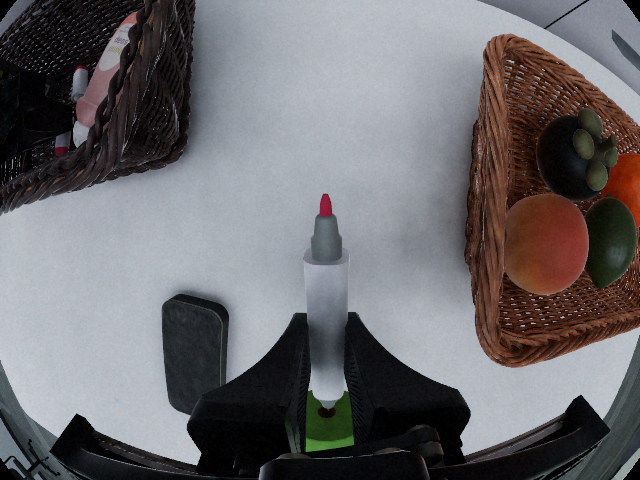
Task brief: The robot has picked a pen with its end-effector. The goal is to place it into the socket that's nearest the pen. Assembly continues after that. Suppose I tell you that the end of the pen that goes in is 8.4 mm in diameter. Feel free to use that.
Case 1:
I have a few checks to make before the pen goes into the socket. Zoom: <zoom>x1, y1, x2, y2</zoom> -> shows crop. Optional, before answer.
<zoom>270, 350, 370, 450</zoom>
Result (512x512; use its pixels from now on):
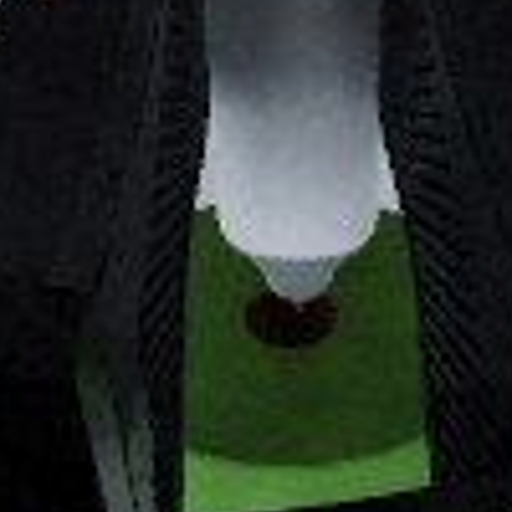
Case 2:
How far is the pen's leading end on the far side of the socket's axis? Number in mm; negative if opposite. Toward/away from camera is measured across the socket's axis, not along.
-4.1
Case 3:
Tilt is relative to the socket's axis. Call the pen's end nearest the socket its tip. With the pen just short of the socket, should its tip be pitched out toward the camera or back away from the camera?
Out toward the camera
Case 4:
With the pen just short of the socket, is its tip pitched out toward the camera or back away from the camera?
Back away from the camera
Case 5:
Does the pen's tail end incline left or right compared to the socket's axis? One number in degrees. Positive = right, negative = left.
0
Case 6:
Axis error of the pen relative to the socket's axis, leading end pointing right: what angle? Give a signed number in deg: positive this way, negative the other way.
0
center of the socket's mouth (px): (291, 316)
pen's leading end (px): (299, 309)
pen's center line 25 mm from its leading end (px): (298, 187)
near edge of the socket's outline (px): (290, 347)
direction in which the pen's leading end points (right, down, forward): [0.02, 0.93, 0.38]
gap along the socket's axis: 5.0 mm
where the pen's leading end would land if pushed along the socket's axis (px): (298, 339)
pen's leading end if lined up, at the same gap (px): (291, 286)
